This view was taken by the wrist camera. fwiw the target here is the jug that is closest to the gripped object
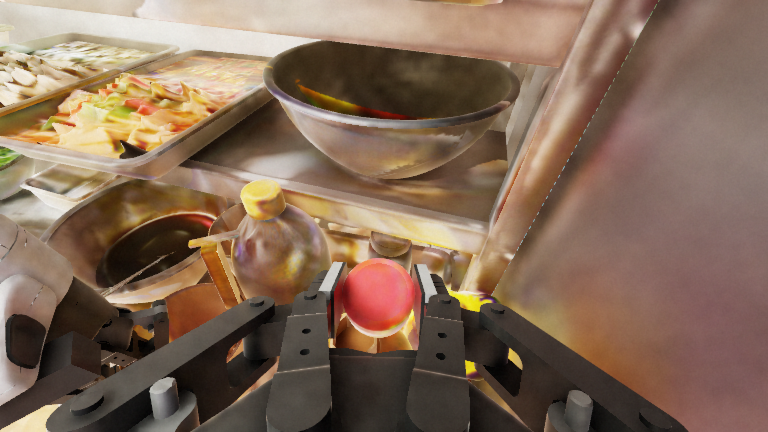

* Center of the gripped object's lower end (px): [378, 302]
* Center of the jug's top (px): [354, 334]
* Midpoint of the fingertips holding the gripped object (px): [379, 284]
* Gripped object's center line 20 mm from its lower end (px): [379, 292]
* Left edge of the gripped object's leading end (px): [345, 304]
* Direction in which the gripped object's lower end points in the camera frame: [-0.02, 0.51, 0.86]
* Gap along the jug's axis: 33.9 mm
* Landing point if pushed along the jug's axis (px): [377, 330]
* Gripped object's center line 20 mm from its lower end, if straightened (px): [379, 282]

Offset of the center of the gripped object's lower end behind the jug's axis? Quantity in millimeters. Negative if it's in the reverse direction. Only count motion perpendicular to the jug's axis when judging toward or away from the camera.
2.2

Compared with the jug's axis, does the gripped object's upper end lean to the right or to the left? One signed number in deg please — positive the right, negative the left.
-2

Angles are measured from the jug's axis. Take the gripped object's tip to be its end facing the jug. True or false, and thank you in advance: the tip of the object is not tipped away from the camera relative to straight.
False
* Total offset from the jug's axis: 14.7 mm
